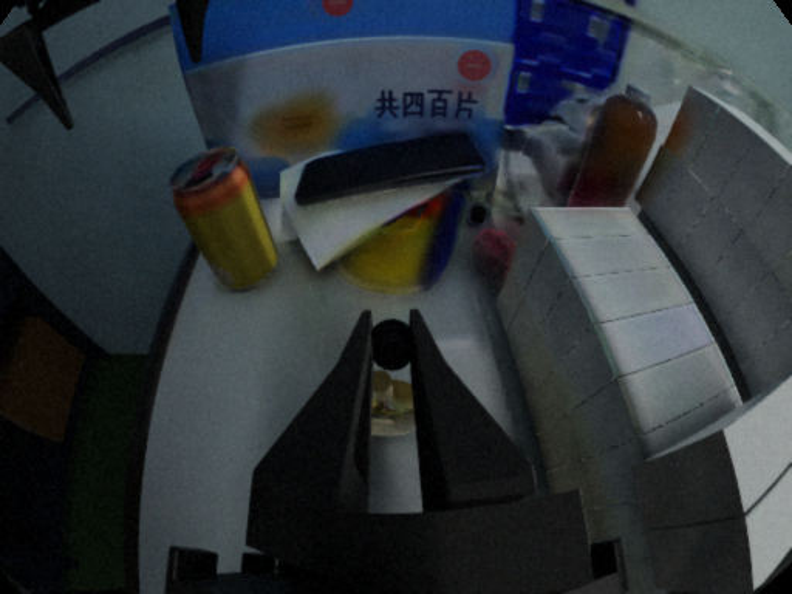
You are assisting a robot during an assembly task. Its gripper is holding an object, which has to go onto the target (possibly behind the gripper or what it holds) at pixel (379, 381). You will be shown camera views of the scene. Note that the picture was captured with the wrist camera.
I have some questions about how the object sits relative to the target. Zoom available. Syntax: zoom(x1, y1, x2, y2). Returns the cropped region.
zoom(310, 270, 470, 430)
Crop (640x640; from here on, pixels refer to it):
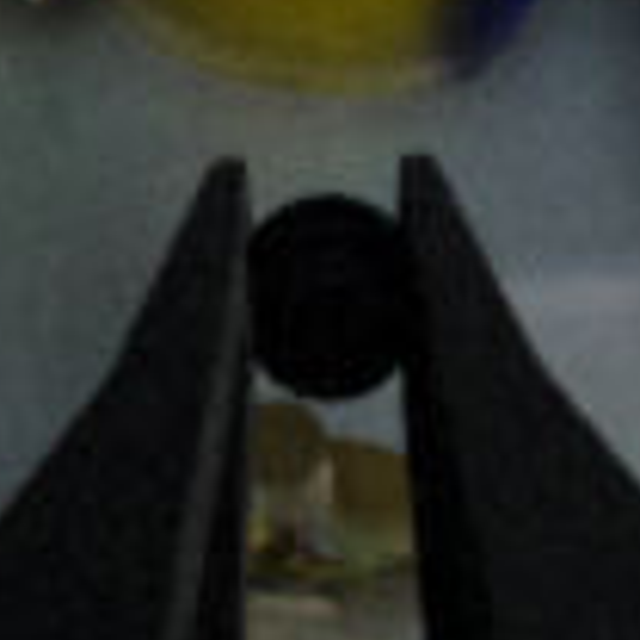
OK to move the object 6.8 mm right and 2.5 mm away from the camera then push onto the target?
No. That move goes the wrong way. Tilt the object's tail end 12° towards the camera, pivoting on its leading end. Shift the object 6.8 mm left and 2.5 mm away from the camera. Then slide it straight on.
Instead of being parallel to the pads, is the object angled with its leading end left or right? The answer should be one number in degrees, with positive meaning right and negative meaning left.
0
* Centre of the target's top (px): (278, 443)
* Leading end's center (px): (330, 342)
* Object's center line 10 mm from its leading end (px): (328, 274)
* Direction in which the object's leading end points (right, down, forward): [0.01, 0.75, 0.66]
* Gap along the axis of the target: 30.3 mm
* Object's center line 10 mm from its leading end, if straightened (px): (327, 294)
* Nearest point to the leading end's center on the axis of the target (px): (259, 327)
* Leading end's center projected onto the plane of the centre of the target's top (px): (337, 456)
